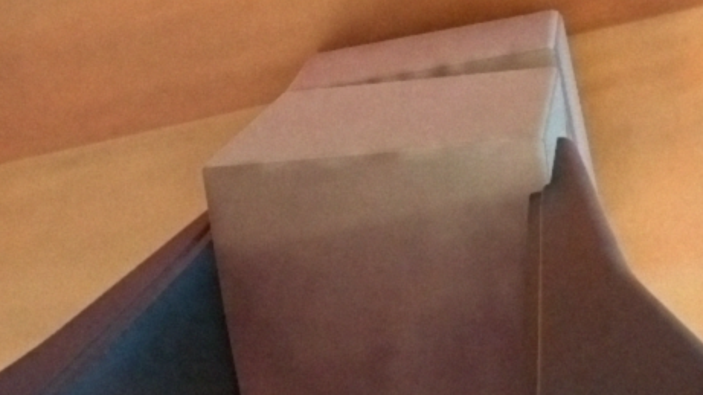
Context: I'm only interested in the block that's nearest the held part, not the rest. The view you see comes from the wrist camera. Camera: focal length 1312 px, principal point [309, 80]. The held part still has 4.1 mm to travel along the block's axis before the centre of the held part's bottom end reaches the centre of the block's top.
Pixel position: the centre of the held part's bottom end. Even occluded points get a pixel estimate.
[433, 211]

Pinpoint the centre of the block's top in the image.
[442, 195]

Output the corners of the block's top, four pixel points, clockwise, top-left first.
[276, 93], [557, 43], [609, 297], [339, 331]

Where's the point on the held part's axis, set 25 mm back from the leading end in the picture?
[396, 296]

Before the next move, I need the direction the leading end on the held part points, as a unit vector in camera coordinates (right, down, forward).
[0.22, -0.21, 0.95]

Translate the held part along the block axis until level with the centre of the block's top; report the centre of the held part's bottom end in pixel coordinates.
[438, 196]

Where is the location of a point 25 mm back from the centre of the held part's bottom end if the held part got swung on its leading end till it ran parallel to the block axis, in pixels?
[400, 323]

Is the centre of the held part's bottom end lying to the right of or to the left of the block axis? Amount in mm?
left, 0.4 mm

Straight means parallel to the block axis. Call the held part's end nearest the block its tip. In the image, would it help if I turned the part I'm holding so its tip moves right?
No

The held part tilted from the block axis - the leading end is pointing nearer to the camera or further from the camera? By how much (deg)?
further, 5.4°

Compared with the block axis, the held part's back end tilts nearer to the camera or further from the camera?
nearer

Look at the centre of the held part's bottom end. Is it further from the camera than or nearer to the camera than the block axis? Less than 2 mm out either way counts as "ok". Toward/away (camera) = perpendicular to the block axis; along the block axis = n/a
ok

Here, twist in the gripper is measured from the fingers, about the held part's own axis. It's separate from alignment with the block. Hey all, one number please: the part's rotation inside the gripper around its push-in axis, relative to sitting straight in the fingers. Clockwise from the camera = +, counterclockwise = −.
5.0°

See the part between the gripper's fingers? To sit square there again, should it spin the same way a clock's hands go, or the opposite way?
It should spin the opposite way to a clock's hands, by 5.0°.

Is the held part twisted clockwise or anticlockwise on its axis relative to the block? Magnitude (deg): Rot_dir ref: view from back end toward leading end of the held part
clockwise, 4.6°

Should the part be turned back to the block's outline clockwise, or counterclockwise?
counterclockwise
